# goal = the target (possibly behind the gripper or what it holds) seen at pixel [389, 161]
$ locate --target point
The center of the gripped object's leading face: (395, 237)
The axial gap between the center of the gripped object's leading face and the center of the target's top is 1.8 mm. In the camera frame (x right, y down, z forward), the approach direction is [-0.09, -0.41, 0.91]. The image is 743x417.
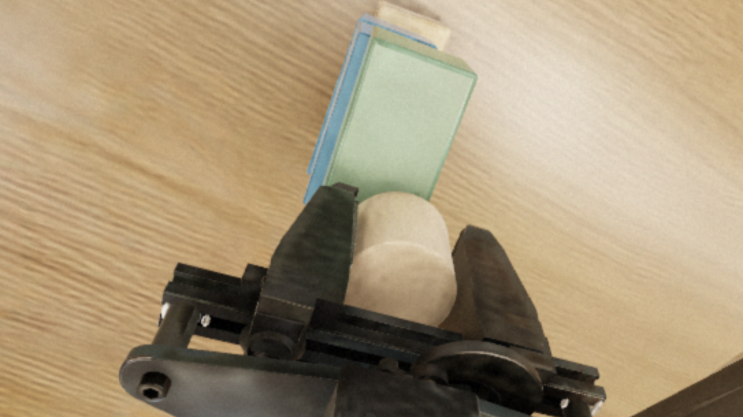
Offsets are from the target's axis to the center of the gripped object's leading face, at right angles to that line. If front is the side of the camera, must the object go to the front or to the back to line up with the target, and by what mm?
To the front, 22.9 mm.
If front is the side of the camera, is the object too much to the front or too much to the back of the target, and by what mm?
Too much to the back, 22.9 mm.
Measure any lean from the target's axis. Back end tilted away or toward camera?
away
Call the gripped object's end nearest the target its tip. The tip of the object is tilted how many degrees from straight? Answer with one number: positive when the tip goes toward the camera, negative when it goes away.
+3°
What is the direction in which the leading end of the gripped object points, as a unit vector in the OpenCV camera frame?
[-0.08, -0.46, 0.88]
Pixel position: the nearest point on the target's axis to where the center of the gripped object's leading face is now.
(390, 163)
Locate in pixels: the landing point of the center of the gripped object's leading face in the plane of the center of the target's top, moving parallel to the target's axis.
(395, 235)
